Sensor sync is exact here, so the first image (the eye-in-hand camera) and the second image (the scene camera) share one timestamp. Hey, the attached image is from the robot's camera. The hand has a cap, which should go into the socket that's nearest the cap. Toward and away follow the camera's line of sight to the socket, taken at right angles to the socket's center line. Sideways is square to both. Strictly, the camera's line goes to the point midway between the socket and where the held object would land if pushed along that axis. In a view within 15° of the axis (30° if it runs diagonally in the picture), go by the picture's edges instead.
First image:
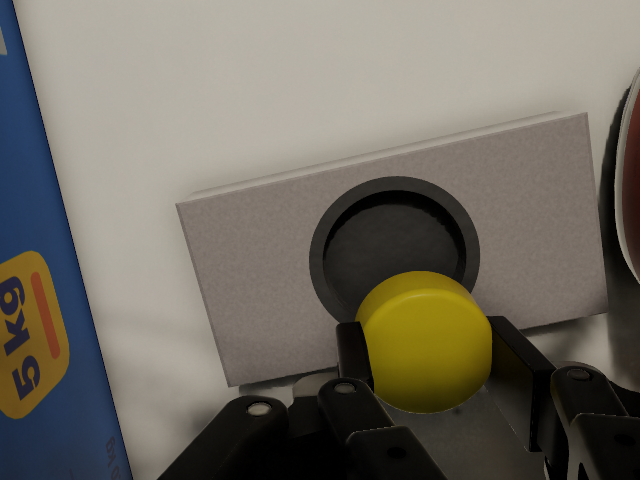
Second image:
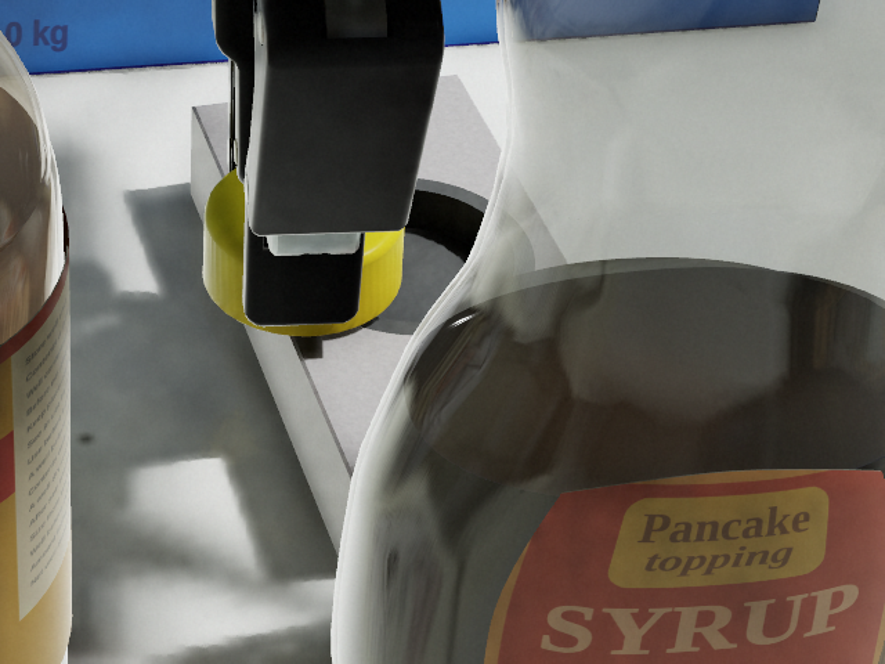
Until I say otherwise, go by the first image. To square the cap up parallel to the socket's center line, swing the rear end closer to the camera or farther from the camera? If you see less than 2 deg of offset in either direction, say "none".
none
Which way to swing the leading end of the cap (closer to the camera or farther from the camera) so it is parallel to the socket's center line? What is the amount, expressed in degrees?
1 deg farther
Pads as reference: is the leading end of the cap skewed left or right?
right
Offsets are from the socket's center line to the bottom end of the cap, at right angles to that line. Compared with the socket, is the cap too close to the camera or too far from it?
Too far
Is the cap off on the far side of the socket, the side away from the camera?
Yes
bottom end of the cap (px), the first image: [417, 331]
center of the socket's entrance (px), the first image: [394, 261]
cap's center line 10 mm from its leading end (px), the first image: [422, 345]
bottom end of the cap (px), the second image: [302, 273]
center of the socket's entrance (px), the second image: [409, 253]
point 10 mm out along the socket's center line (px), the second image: [412, 214]
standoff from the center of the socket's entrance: 1 mm
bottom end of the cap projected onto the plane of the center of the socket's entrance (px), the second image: [302, 277]
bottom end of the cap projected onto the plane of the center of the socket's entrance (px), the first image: [416, 329]
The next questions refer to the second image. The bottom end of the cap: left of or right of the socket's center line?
left
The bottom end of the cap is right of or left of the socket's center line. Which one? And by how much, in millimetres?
21 mm left
